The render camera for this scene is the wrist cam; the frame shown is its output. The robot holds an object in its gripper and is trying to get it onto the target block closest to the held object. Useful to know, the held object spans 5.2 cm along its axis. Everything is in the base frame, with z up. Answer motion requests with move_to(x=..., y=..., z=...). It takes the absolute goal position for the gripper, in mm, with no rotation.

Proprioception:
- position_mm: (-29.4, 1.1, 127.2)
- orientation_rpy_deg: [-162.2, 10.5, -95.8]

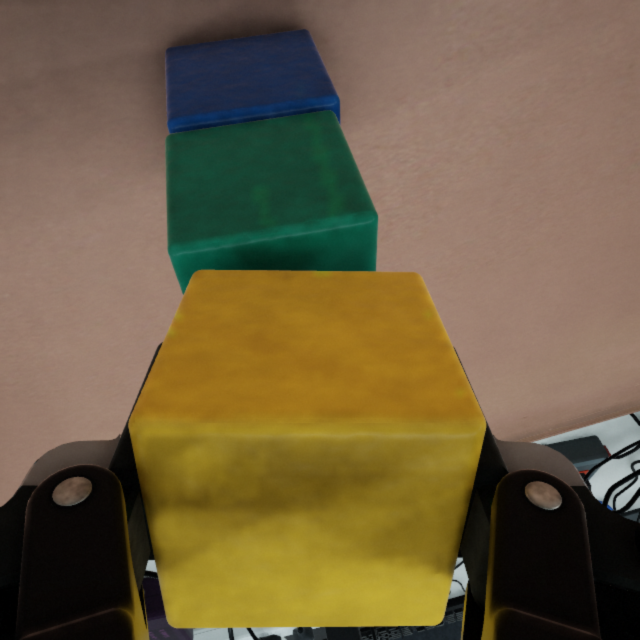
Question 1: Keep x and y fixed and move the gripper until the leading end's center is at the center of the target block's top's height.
move_to(x=-29.4, y=1.1, z=109.4)
